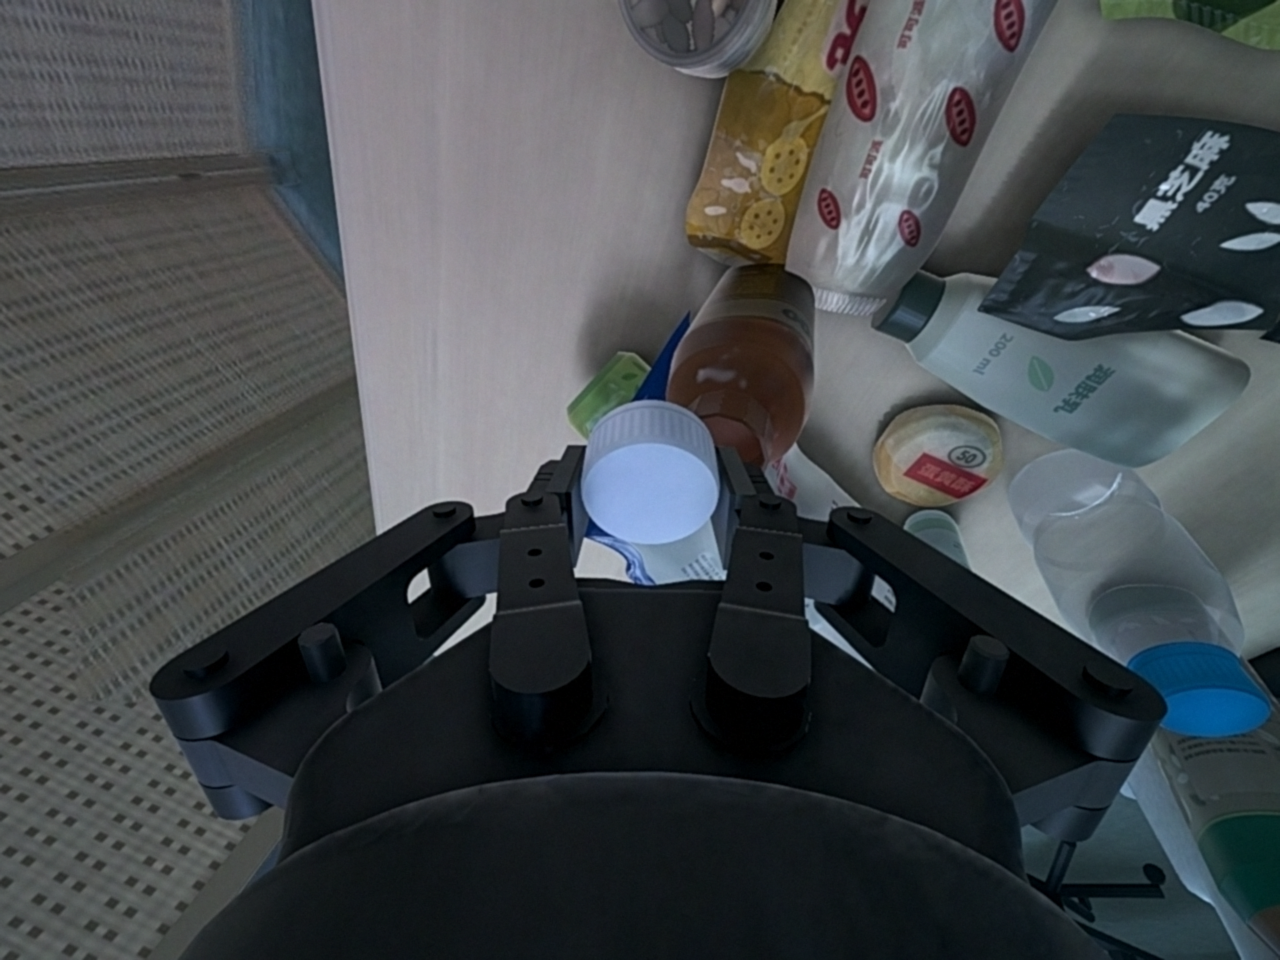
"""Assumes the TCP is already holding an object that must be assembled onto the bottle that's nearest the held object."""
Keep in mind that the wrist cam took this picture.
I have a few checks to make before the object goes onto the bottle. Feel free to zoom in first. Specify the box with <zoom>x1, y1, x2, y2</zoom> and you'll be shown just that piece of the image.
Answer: <zoom>480, 330, 830, 680</zoom>
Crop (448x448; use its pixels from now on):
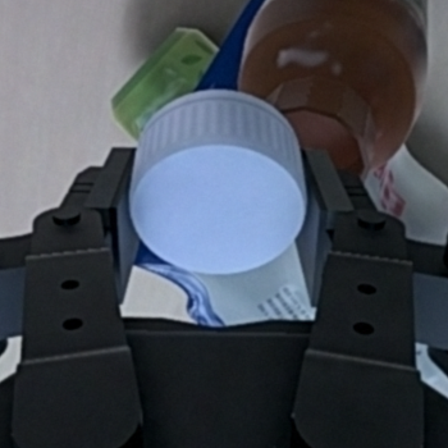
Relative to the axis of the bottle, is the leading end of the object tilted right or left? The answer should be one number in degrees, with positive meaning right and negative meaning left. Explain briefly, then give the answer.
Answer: Leading end at (217, 157)
20 mm back along its center line: (217, 212)
If it were straight, that would be at (192, 206)
The difference has a component of 25.3 px right
At about 4.64 px/mm, that's 25.3 / 4.64 = 5.5 mm
Its rear end leans asin(5.5 / 20) = 16° that way, so its leading end points left
Answer: -16
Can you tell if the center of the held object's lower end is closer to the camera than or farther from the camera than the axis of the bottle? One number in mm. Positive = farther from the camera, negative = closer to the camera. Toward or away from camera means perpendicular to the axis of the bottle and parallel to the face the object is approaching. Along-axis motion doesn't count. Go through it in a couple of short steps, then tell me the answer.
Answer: Leading end at (217, 157), bottle at (305, 162)
Gap along the axis ≈ 16.9 mm
Pushed straight on, it lands at (235, 122)
Its miss has a component of 11.5 px closer to the camera
Scale that way ≈ 3.23 px/mm
Offset = 11.5 / 3.23 = 3.6 mm
Answer: -3.6
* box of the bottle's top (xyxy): [244, 105, 370, 212]
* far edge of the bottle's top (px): (284, 207)
